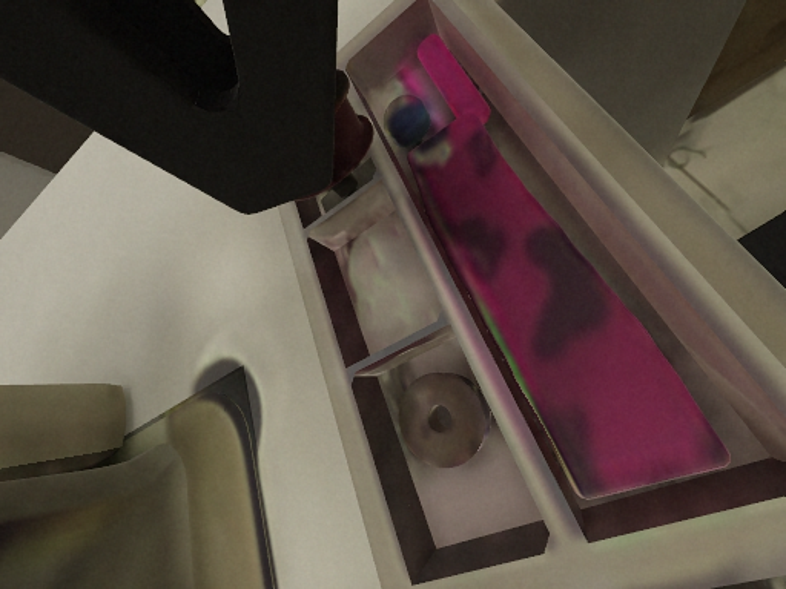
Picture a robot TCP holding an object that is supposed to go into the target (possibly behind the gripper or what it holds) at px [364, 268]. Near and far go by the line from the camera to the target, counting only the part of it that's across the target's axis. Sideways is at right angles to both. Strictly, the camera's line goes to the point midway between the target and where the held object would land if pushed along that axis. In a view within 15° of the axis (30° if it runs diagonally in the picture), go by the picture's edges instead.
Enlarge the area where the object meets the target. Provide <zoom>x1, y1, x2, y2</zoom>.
<zoom>180, 30, 590, 440</zoom>
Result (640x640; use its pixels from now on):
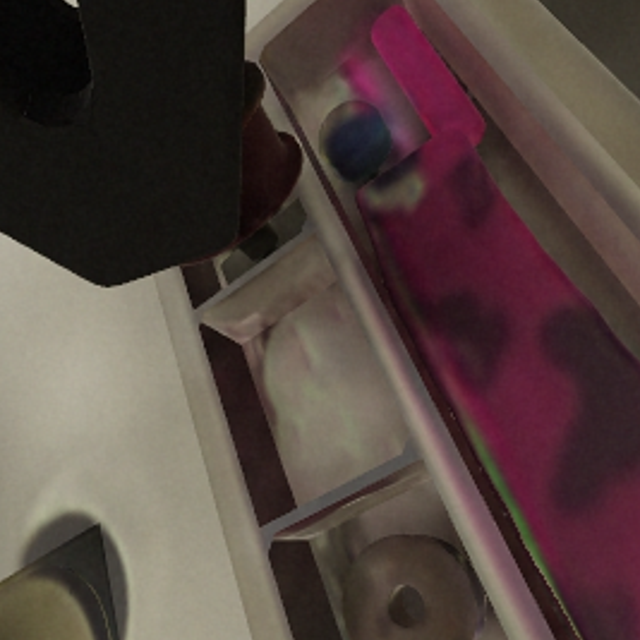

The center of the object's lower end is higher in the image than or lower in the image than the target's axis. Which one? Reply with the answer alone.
Higher

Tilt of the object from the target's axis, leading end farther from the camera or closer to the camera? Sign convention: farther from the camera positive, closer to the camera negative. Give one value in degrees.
-10.8

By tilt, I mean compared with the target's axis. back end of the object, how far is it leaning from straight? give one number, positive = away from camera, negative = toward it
+10.8°

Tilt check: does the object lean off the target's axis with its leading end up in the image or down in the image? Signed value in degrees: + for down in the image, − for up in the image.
12.6

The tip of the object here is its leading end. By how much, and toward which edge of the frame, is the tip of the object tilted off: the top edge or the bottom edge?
12.6° toward the bottom edge

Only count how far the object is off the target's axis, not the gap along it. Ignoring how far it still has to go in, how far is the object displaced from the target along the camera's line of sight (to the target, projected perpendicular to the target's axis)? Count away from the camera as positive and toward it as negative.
-0.9 mm

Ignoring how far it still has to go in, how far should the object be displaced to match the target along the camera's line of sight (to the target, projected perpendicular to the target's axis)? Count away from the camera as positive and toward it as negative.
+0.9 mm

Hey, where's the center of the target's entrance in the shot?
(288, 372)

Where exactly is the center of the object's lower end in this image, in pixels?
(222, 198)

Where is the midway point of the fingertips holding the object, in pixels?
(165, 205)

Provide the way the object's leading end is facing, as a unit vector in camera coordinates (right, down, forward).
[0.41, 0.50, 0.76]

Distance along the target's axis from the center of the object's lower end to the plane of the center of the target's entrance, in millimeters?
30.7 mm

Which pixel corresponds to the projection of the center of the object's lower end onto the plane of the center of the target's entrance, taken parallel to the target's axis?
(339, 310)
